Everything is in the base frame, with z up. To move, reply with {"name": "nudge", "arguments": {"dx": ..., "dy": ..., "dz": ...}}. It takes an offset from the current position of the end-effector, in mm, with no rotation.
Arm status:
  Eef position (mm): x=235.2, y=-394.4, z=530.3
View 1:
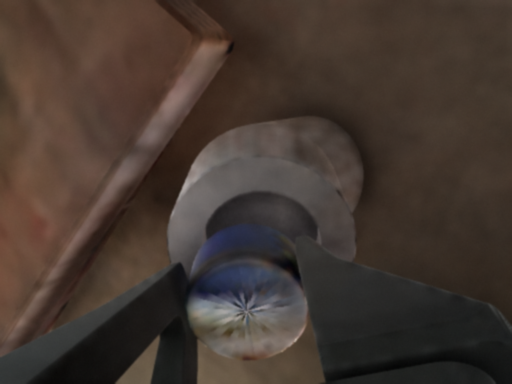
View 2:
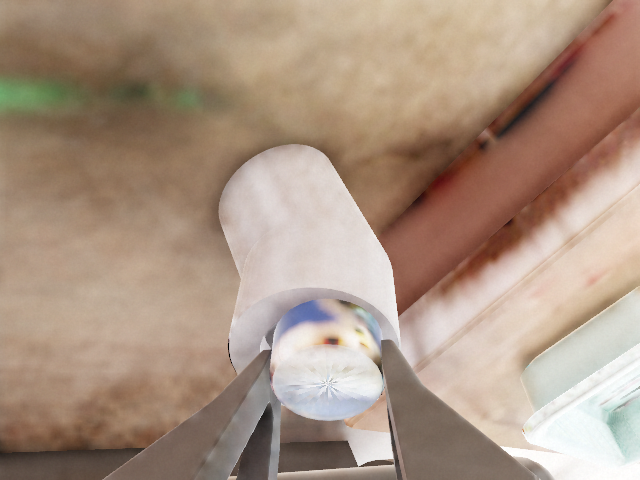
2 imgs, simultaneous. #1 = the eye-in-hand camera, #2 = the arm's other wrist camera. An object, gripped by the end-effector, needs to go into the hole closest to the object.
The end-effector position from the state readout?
x=235.2, y=-394.4, z=530.3
